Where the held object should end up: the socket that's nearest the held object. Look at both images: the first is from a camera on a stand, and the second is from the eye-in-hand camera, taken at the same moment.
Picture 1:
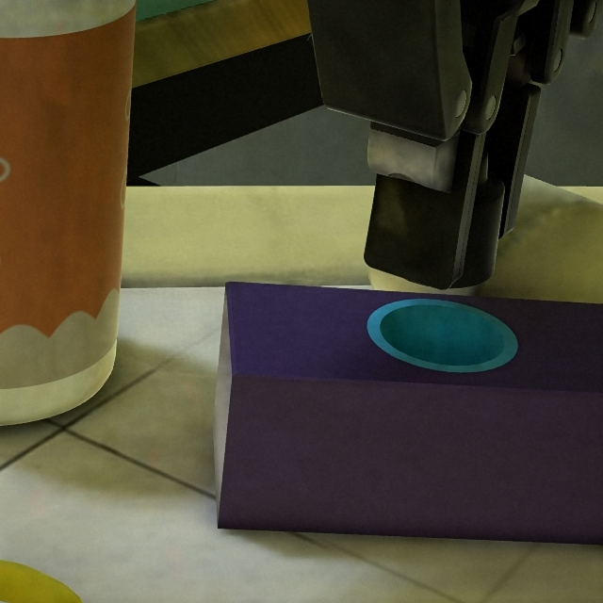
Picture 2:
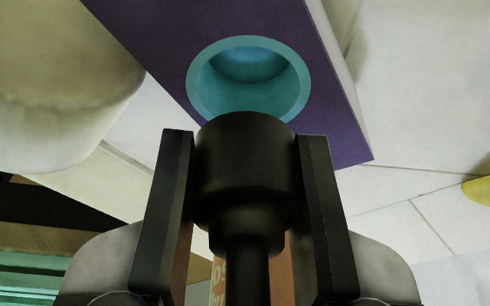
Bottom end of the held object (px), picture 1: x=436, y=262
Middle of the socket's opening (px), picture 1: x=442, y=334
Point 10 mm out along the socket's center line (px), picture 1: x=448, y=296
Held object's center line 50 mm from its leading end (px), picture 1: x=469, y=57
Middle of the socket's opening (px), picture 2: x=247, y=90
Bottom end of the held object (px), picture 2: x=245, y=145
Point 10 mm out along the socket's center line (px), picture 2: x=246, y=115
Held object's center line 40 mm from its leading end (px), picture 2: x=242, y=304
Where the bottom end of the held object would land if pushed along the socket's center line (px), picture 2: x=247, y=101
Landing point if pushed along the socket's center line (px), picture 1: x=425, y=328
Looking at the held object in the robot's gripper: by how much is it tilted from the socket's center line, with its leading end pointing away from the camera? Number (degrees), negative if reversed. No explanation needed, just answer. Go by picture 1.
1
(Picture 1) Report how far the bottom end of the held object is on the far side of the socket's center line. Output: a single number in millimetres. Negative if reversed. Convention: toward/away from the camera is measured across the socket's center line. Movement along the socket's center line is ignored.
1.4
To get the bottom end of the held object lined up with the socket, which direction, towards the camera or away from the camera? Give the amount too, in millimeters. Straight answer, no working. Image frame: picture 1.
Towards, 1.4 mm
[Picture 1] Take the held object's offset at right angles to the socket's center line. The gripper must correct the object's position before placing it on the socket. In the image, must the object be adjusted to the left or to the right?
To the right
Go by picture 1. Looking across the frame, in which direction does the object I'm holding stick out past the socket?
To the left.
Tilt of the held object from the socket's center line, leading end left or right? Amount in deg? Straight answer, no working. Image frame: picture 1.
0°
